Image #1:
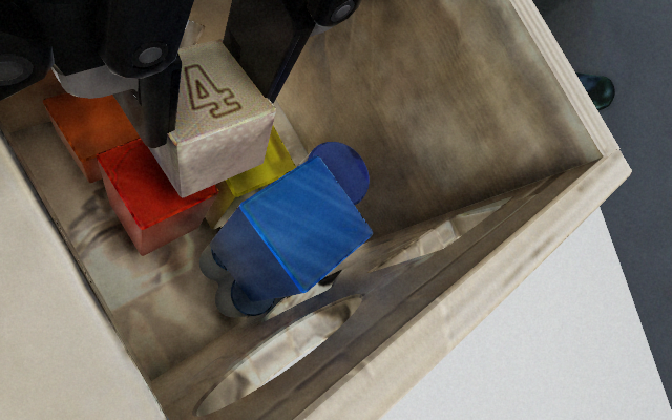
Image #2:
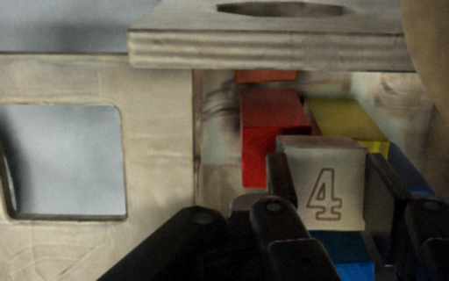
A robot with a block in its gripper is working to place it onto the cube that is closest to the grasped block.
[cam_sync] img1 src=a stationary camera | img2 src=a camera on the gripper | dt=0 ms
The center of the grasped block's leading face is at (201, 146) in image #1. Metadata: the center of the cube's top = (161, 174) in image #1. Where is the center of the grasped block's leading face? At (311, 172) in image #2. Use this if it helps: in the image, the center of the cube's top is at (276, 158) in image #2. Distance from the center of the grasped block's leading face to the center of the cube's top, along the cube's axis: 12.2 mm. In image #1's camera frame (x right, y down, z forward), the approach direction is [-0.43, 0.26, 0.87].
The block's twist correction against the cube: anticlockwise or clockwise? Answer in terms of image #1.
The twist correction is anticlockwise.

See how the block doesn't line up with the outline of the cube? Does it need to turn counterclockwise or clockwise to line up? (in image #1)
counterclockwise

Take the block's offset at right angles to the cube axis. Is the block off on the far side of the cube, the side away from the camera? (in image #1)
Yes

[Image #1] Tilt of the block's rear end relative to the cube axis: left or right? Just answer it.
Left

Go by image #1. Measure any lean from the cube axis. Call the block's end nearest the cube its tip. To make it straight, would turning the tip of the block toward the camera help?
No

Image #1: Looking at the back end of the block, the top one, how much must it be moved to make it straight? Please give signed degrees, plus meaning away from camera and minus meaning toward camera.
-10.7°
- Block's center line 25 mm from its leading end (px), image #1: (201, 92)
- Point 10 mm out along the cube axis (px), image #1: (162, 163)
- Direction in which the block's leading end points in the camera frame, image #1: [-0.29, 0.45, 0.84]
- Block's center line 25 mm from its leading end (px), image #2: (323, 187)
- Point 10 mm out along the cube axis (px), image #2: (278, 168)
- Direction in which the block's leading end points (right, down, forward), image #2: [0.02, -0.15, 0.99]
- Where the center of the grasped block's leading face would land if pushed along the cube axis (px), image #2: (307, 159)
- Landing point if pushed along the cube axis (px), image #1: (197, 160)

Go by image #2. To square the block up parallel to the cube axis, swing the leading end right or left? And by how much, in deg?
Right, 3.8°

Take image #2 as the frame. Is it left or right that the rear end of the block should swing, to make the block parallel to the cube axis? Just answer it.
Left

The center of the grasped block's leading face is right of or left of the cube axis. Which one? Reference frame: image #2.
Right

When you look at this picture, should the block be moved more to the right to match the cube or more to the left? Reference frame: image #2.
left
